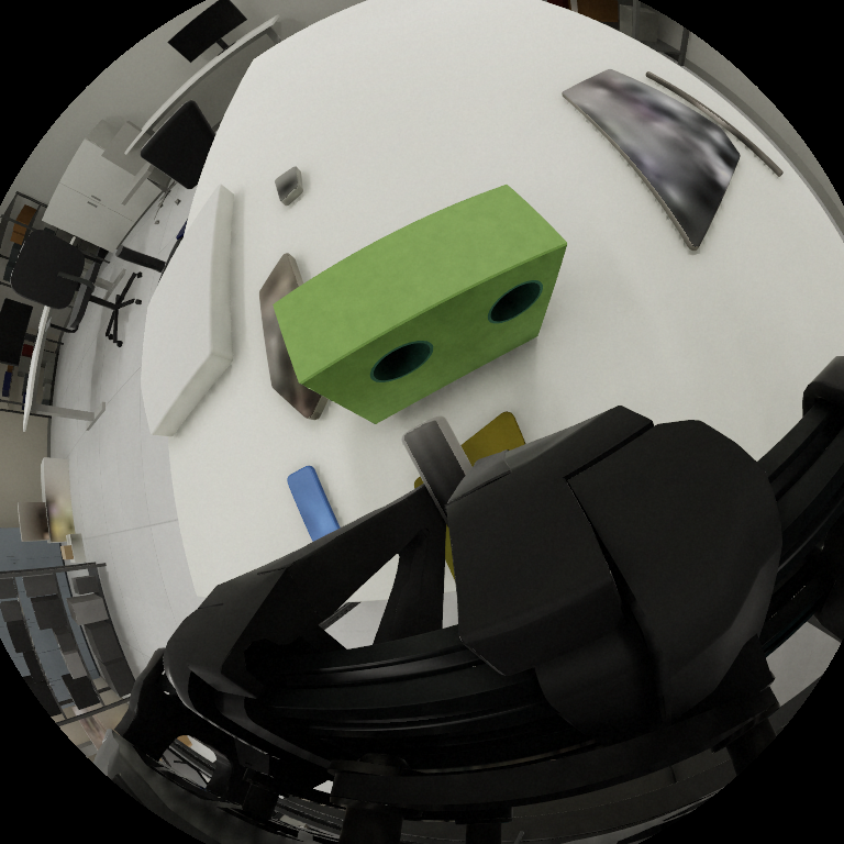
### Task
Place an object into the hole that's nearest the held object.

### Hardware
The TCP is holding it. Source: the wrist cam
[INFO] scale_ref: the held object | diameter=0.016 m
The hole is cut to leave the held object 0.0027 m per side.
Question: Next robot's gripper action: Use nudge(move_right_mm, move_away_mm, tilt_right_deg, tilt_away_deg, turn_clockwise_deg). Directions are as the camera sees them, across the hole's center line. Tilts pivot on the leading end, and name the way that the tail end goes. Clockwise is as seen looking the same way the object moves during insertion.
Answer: nudge(4.1, -0.2, -1, -9, 0)
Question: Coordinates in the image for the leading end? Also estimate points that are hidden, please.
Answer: (421, 425)
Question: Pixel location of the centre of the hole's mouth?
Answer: (402, 362)
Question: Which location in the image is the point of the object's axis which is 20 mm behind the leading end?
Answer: (450, 479)
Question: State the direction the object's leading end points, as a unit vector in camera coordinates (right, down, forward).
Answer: [-0.47, -0.88, 0.09]
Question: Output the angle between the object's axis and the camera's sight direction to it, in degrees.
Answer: 85°
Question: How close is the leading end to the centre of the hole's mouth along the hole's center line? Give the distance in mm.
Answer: 22.5 mm
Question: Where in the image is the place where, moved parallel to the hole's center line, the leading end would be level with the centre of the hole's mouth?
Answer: (391, 368)
